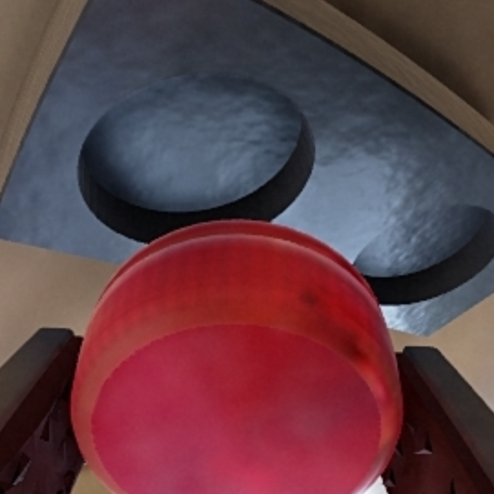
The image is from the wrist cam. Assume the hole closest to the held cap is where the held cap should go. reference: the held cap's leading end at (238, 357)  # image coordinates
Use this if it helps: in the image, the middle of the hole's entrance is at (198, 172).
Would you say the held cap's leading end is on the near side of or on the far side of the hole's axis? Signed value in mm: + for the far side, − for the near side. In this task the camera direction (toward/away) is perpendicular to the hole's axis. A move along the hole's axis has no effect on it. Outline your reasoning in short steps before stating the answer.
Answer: Leading end at (238, 357), hole at (198, 172)
Gap along the axis ≈ 38.9 mm
Pushed straight in, it lands at (201, 163)
Its miss has a component of 8.5 px to the near side
Scale that way ≈ 3.95 px/mm
Offset = 8.5 / 3.95 = 2.2 mm
=> -2.2
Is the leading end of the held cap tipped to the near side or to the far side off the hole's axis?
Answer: Far side
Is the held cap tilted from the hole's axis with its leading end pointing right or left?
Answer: Right
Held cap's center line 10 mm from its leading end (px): (236, 405)
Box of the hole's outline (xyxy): [77, 73, 314, 247]
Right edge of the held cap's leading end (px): (385, 340)
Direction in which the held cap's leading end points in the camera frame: [-0.01, -0.56, 0.83]
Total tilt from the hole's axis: 29°
